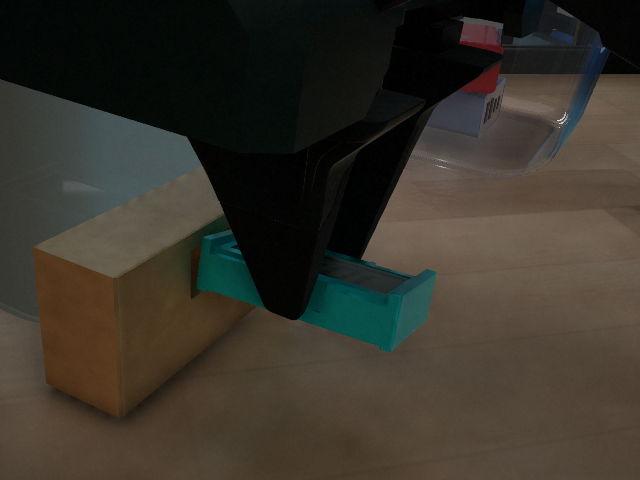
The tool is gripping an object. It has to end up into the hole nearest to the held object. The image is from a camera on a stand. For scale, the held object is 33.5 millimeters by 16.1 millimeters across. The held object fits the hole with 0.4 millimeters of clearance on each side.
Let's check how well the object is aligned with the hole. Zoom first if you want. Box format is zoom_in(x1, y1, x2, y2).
zoom_in(80, 130, 400, 450)
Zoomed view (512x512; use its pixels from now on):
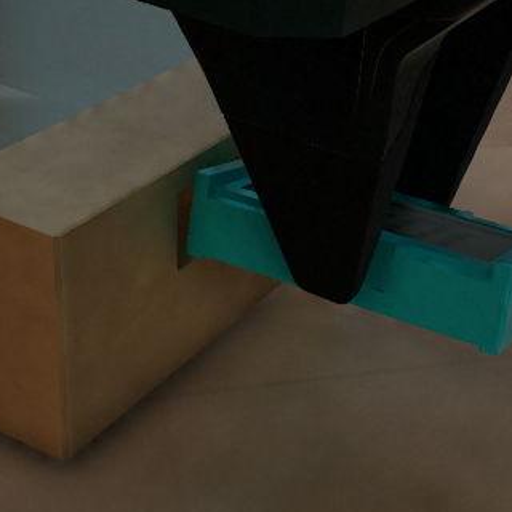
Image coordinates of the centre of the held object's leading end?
(237, 197)
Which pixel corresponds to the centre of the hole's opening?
(229, 198)
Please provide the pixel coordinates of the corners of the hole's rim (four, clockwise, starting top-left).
(177, 193), (278, 130), (274, 202), (176, 272)
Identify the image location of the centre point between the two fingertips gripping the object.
(366, 249)
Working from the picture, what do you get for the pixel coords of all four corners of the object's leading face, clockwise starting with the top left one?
(194, 170), (285, 146), (274, 220), (183, 254)
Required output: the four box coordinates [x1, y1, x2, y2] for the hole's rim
[176, 130, 278, 272]
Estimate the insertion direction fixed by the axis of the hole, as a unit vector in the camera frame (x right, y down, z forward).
[-0.88, -0.28, 0.38]
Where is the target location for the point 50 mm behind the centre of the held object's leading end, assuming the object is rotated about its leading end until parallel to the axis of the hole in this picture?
(469, 276)
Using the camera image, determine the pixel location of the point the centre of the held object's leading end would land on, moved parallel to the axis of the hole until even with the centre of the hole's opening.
(229, 194)
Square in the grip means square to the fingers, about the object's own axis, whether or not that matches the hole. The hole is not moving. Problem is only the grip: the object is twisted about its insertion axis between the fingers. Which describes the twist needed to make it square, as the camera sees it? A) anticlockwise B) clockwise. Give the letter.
A
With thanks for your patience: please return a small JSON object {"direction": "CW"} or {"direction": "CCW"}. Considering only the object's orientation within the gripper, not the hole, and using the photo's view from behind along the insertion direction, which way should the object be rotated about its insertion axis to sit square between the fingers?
{"direction": "CCW"}
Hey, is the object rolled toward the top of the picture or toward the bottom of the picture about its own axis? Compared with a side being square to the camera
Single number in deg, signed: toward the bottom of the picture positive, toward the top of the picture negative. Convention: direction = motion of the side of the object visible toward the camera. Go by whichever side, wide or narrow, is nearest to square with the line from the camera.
18.4
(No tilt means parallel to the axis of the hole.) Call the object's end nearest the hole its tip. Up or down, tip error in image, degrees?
Down 1.8°
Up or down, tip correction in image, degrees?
Up 1.8°
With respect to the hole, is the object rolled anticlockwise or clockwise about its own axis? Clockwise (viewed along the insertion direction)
Clockwise
